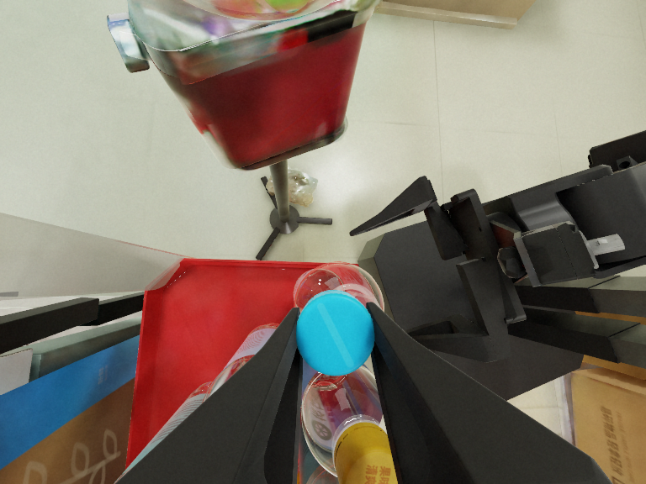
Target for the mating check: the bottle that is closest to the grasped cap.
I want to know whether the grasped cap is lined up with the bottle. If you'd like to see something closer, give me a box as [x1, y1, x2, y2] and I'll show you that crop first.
[240, 230, 420, 410]
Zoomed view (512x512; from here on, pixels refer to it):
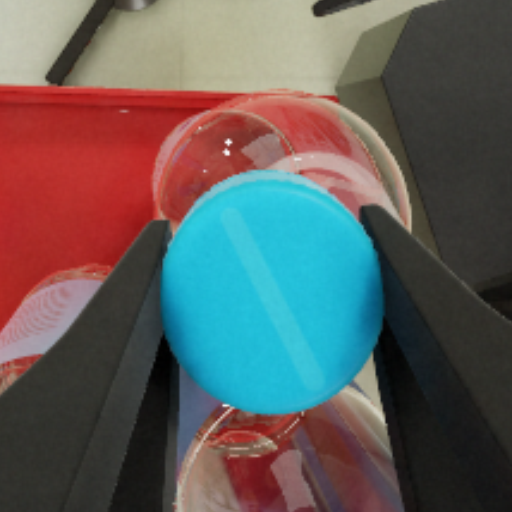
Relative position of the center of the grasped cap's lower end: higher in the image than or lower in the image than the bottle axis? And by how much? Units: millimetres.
lower, 1 mm
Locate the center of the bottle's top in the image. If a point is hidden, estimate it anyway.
(342, 252)
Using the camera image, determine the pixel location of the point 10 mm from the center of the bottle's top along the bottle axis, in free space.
(359, 262)
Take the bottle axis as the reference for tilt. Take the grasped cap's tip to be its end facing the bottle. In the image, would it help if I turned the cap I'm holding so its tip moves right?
No
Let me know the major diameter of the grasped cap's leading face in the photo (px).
201 px
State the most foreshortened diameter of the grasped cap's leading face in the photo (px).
193 px
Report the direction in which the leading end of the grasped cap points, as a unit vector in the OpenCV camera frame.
[0.02, 0.14, 0.99]
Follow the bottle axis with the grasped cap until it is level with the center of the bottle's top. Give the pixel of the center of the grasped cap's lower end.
(261, 261)
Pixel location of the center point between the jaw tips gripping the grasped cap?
(266, 243)
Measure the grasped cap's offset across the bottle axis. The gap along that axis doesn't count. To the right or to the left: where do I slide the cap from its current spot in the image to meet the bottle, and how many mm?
To the right, 13 mm
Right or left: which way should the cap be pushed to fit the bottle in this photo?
It should be pushed to the right.
